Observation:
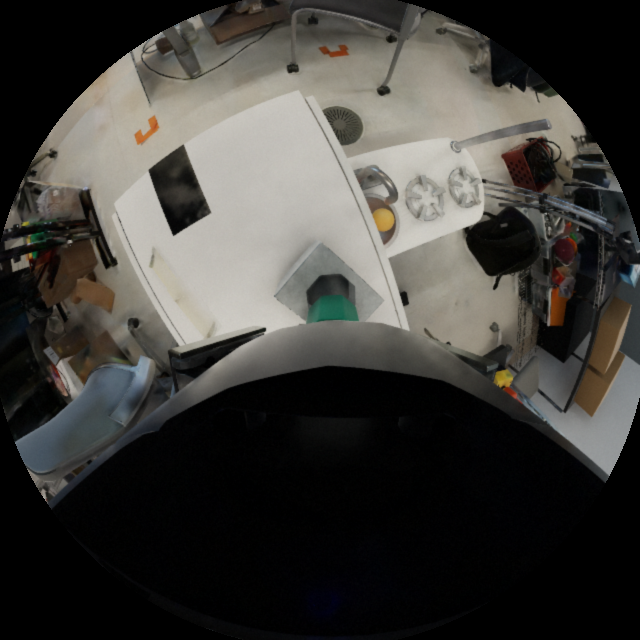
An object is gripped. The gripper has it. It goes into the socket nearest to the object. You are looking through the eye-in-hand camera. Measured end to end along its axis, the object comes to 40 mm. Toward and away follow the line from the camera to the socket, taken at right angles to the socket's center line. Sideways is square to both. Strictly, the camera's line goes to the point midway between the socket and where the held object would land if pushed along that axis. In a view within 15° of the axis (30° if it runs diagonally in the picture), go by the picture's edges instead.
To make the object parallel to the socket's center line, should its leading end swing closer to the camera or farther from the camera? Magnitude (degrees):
Farther, 2°

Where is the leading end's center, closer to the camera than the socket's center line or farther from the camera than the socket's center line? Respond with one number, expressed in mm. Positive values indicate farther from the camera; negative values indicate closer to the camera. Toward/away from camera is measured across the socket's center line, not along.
12.6

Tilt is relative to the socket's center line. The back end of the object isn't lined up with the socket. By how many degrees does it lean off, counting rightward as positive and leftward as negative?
-10°

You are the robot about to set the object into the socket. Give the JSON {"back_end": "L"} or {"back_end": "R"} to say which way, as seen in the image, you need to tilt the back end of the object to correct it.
{"back_end": "R"}

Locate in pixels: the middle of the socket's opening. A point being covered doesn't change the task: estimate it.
(331, 298)

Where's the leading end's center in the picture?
(332, 316)

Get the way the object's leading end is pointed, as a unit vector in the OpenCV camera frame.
[0.04, -0.47, 0.88]

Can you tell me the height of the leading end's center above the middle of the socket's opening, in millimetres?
5.3 mm

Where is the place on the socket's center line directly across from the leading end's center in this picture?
(332, 300)

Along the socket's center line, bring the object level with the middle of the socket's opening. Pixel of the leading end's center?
(331, 314)
